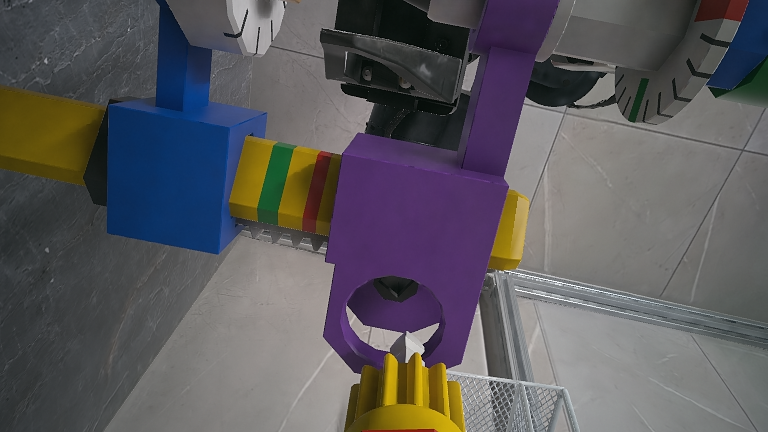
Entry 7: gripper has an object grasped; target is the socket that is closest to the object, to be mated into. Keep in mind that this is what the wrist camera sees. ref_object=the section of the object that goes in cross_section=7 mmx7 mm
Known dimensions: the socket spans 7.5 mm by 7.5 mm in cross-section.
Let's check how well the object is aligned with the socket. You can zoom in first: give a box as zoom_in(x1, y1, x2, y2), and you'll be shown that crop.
zoom_in(290, 190, 520, 420)
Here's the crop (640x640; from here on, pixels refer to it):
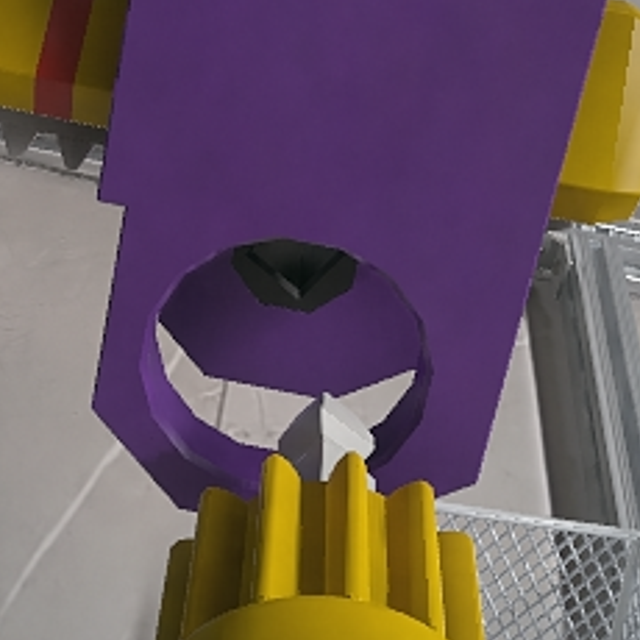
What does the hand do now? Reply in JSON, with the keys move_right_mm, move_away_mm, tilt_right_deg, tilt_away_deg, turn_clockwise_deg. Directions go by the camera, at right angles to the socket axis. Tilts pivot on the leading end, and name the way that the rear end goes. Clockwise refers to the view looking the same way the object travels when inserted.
{"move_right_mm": -4.4, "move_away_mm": -3.8, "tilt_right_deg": -1, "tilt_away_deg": -5, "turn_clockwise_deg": 1}
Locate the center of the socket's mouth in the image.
(296, 253)
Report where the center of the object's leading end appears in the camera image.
(326, 415)
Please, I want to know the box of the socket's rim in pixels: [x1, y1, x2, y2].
[251, 211, 341, 294]
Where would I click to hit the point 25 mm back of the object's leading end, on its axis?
(322, 594)
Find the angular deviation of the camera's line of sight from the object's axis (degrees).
37°
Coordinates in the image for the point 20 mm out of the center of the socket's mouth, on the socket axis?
(288, 332)
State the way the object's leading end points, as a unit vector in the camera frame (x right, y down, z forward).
[0.05, -0.39, 0.92]
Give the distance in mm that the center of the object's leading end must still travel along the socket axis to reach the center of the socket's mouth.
30 mm
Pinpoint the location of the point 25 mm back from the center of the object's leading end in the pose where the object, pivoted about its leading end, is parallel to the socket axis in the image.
(320, 572)
